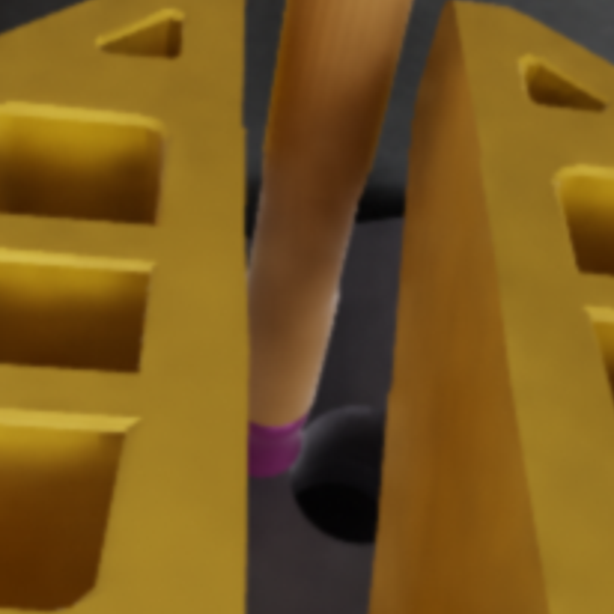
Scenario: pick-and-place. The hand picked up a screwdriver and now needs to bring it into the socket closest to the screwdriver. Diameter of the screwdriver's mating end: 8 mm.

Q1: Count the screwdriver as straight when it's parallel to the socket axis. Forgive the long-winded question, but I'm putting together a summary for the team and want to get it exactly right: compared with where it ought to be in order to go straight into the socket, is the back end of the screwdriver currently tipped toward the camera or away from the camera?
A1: Away
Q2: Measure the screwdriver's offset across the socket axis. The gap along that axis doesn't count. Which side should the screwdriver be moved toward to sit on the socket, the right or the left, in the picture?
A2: right
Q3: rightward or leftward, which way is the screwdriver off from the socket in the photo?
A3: leftward
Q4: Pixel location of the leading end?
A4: [259, 443]
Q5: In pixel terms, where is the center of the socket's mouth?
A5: [360, 473]
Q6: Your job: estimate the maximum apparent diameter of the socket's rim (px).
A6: 143
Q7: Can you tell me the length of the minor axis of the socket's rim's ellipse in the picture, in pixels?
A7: 136
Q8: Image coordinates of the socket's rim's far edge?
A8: [377, 408]
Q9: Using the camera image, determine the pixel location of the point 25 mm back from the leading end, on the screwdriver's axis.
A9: [290, 290]
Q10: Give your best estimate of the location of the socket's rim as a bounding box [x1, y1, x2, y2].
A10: [289, 405, 430, 544]
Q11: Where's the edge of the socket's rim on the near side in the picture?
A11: [341, 541]
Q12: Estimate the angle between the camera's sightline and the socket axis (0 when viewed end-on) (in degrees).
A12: 17
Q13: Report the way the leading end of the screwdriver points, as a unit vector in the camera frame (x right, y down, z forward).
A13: [-0.13, 0.63, 0.77]
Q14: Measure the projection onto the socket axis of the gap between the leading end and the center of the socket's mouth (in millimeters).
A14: 2
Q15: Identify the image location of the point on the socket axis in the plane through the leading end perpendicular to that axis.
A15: [362, 468]
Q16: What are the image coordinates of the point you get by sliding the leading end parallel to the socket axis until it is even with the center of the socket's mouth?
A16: [258, 449]
